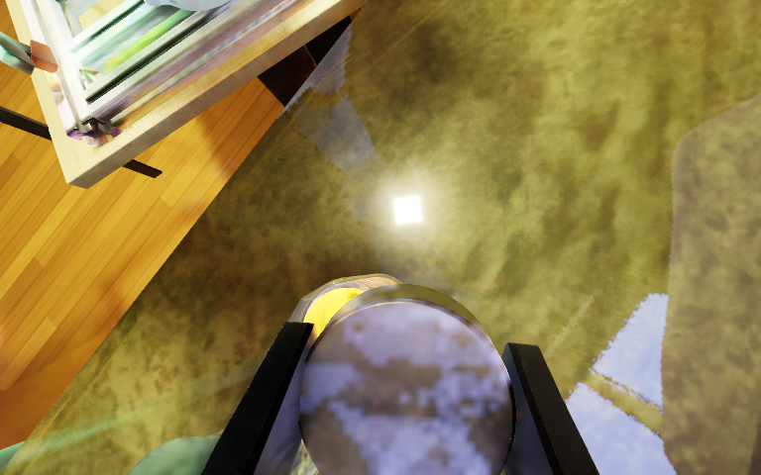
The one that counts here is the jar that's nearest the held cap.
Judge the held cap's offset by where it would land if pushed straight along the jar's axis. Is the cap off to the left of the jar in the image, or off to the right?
It's off to the right.

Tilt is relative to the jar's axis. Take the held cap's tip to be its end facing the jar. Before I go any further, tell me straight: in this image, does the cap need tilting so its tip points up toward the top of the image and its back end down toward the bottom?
No

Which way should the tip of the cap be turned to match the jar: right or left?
Right

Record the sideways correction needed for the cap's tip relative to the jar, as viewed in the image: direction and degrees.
Right, 4°

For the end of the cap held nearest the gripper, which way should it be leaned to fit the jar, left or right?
left

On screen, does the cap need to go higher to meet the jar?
Yes

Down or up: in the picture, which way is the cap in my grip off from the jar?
down

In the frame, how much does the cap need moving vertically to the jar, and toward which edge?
3.6 mm, toward the top edge
